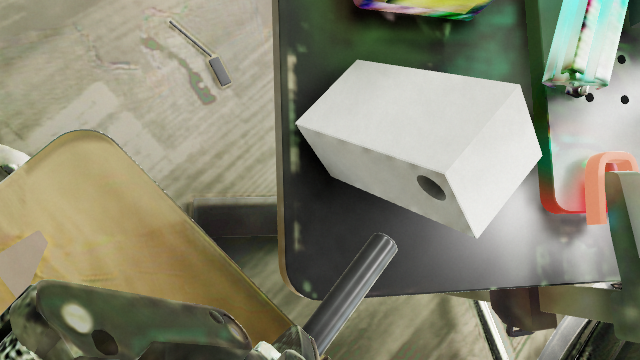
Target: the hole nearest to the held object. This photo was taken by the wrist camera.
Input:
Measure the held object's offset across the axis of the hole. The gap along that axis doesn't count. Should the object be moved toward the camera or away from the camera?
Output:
away from the camera
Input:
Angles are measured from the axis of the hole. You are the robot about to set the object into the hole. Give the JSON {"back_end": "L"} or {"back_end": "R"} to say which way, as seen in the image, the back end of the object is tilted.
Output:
{"back_end": "R"}
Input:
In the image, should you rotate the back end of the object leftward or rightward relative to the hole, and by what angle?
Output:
Leftward, 3.5°
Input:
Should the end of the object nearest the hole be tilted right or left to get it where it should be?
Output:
right
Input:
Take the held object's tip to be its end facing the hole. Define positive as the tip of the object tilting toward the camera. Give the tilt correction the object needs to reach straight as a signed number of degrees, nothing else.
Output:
7.6
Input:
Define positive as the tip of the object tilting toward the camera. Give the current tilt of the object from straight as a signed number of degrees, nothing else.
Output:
-7.6
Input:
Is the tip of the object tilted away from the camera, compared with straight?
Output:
Yes
